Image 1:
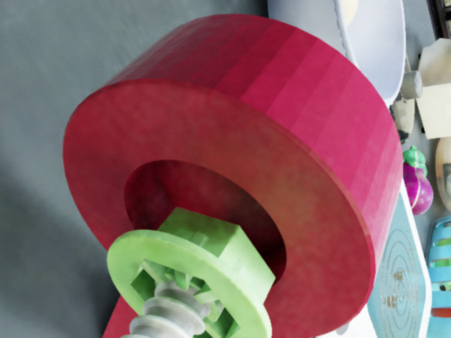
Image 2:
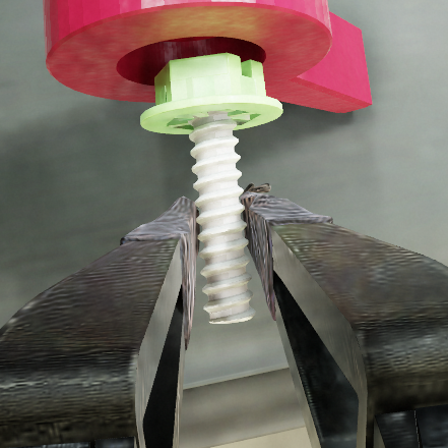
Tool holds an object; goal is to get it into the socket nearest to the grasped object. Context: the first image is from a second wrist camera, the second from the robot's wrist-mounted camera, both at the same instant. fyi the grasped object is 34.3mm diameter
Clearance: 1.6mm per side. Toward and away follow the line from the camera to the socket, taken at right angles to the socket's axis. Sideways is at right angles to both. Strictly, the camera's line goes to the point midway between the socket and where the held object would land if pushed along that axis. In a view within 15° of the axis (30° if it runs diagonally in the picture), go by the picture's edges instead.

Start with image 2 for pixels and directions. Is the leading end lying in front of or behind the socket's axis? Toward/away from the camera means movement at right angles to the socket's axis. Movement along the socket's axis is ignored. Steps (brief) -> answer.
Image 2: leading end at x=207, y=69, socket at x=191, y=64
Image 1: leading end at x=214, y=255, socket at x=200, y=232
Let g be the gap along the axis, d the offset away from image 2's camera, and s the offset to the right in image 2
s ≈ 3.7 mm
In image 2 it looks 1.5 mm out along the axis: 0.95 g + 0.32 d = 1.5
In image 1 it looks 4.9 mm across the axis (right is positive): -0.65 d + 0.76 s = 4.9
Solving: g = 2.7 mm, d = -3.2 mm
Final answer: in front
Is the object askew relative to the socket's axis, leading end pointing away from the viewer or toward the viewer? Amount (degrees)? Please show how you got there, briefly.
If it were straight, the object would be seen about 72° from end-on
It's seen about 74° from end-on
Its rear end leans 74 - 72 = 2° away from the viewer, so its leading end points toward the viewer
Final answer: 2° toward
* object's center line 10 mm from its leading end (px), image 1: x=189, y=293
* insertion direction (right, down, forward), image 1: [0.42, -0.60, 0.68]
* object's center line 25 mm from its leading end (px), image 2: x=216, y=170
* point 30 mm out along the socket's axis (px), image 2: x=203, y=182
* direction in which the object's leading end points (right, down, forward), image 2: [-0.09, -0.98, 0.15]
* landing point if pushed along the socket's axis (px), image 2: x=206, y=58
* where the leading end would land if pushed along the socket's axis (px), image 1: x=220, y=245
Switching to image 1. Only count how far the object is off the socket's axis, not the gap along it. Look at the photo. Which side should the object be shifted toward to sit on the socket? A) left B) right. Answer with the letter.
A
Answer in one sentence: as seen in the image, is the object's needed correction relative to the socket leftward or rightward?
Its needed correction is leftward.
